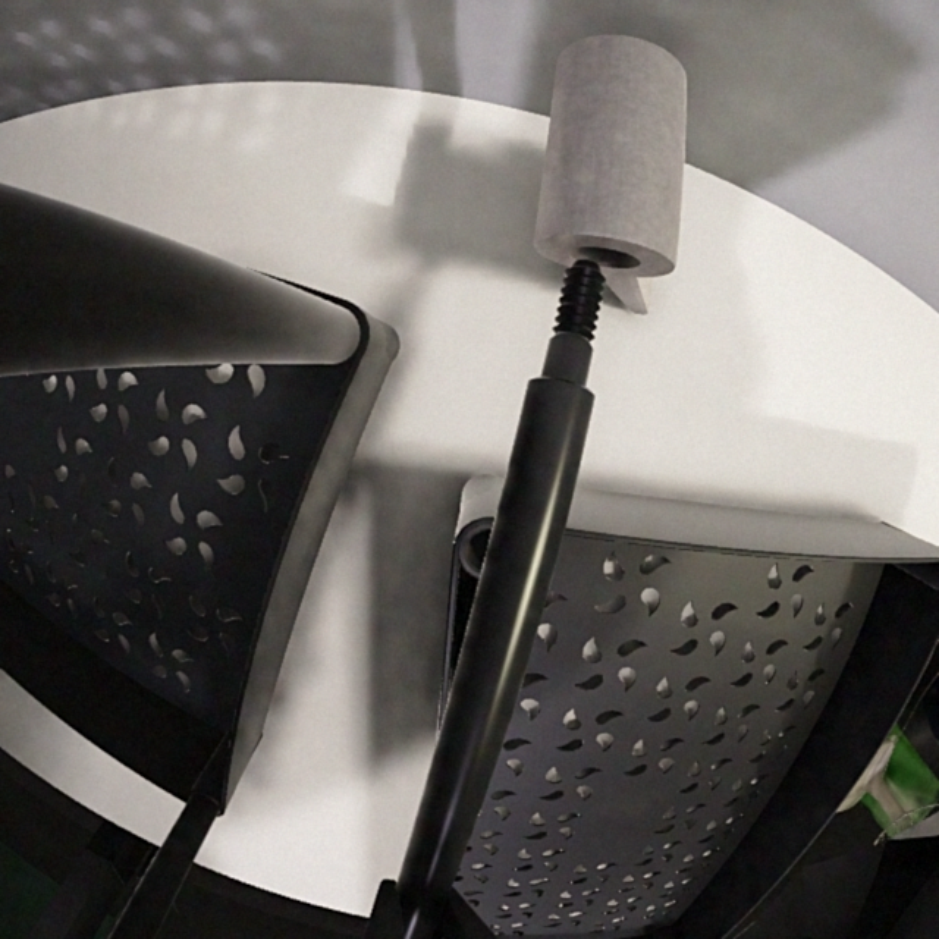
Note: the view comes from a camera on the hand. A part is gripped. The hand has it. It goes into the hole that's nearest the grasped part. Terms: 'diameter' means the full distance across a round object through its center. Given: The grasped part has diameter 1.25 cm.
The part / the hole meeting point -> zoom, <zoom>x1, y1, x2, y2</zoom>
<zoom>460, 160, 720, 420</zoom>
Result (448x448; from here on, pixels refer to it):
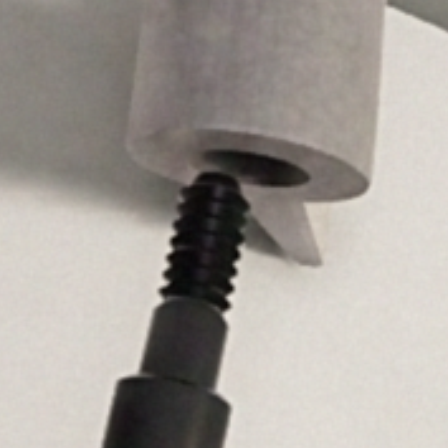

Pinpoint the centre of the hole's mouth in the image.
(248, 169)

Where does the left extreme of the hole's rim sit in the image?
(185, 160)

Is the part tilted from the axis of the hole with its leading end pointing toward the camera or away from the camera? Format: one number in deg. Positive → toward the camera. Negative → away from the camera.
-14

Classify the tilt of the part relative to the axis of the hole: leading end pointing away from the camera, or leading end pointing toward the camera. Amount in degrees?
away, 14°

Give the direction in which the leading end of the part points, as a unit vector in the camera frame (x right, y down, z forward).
[0.24, -0.97, 0.02]

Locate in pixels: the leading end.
(217, 182)

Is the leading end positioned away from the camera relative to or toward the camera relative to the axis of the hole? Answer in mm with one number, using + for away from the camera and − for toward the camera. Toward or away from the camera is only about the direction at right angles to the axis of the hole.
-2.1

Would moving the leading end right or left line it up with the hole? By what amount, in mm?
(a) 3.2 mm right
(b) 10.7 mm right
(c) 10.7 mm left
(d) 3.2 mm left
a

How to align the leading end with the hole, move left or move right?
right

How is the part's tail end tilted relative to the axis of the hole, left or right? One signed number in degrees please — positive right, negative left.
-3

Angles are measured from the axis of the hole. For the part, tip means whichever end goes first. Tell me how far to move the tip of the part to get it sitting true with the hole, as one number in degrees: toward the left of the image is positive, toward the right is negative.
3°

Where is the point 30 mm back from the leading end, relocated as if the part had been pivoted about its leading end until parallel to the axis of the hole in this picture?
(179, 443)

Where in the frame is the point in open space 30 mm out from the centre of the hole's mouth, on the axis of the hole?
(211, 424)

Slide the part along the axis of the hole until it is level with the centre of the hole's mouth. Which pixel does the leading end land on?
(220, 160)
